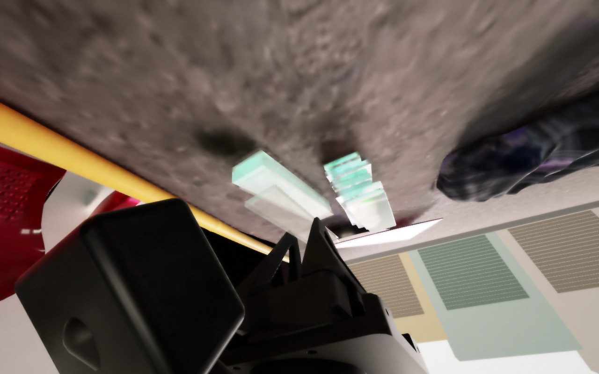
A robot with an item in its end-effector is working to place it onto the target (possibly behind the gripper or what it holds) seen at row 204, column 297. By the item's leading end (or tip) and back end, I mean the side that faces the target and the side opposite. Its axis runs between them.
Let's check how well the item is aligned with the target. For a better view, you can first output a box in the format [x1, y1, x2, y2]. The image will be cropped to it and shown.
[220, 110, 390, 280]
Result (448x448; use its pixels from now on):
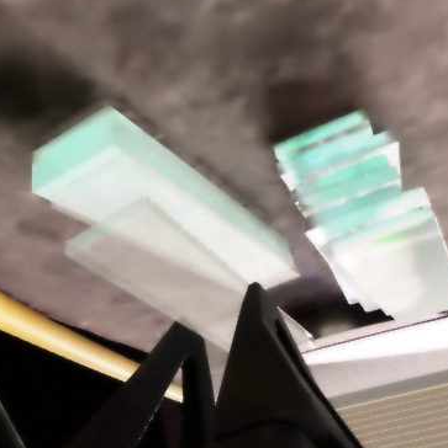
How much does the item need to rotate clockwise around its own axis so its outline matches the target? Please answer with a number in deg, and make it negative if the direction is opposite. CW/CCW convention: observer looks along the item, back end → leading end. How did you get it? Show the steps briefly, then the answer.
Across its leading end, its midline runs from [181, 314] to [249, 282]
Matched to the target, that would run from [182, 314] to [248, 281]
So it's rolled about 1° clockwise
Final answer: -1
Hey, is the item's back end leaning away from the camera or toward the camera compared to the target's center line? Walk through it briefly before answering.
If it were straight, the item would be seen about 71° from end-on
It's seen about 59° from end-on
Its back end leans 71 - 59 = 12° toward the camera, so its leading end points away from the camera
Final answer: Toward
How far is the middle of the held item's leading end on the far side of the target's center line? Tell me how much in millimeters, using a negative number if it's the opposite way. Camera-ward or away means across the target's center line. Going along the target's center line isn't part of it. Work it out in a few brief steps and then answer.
Leading end at [214, 298], target at [205, 250]
Gap along the axis ≈ 15.5 mm
Pushed straight on, it lands at [207, 259]
Its miss has a component of 9.9 px away from the camera
Scale that way ≈ 1.12 px/mm
Offset = 9.9 / 1.12 = 8.8 mm
Final answer: 8.8
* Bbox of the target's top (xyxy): [48, 163, 301, 296]
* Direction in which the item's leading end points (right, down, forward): [-0.15, -0.72, 0.68]
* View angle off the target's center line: 65°
